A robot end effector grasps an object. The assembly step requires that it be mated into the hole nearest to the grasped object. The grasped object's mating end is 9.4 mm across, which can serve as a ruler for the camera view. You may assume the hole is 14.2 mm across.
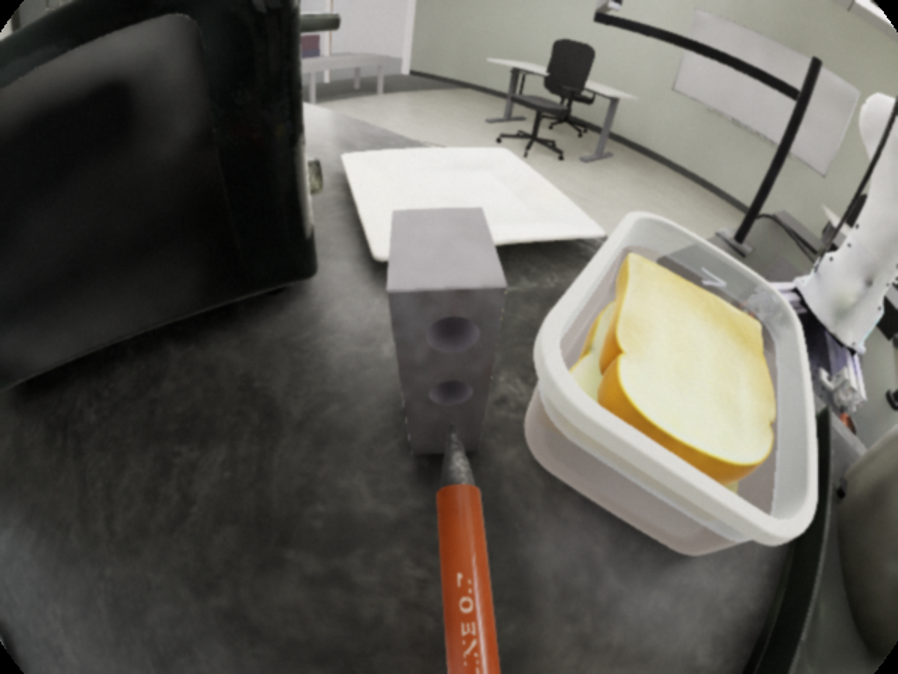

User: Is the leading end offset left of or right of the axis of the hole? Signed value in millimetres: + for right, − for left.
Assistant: -1
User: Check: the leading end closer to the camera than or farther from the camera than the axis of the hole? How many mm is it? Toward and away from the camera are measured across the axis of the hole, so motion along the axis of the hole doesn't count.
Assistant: 0 mm
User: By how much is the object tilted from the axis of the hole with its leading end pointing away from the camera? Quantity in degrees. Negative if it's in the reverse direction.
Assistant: 4
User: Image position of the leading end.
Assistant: [452, 425]
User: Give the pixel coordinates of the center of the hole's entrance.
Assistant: [451, 393]
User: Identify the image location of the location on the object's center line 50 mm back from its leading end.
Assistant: [466, 590]
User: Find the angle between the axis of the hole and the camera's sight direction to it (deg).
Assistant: 57°
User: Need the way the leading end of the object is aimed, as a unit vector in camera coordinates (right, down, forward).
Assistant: [-0.07, -0.70, 0.71]
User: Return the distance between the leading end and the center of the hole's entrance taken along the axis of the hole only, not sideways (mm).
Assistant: 11 mm
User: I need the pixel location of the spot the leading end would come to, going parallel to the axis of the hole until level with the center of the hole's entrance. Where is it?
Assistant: [449, 394]
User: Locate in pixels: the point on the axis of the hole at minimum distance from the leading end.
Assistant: [454, 424]
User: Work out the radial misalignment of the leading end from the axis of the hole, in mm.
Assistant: 1 mm
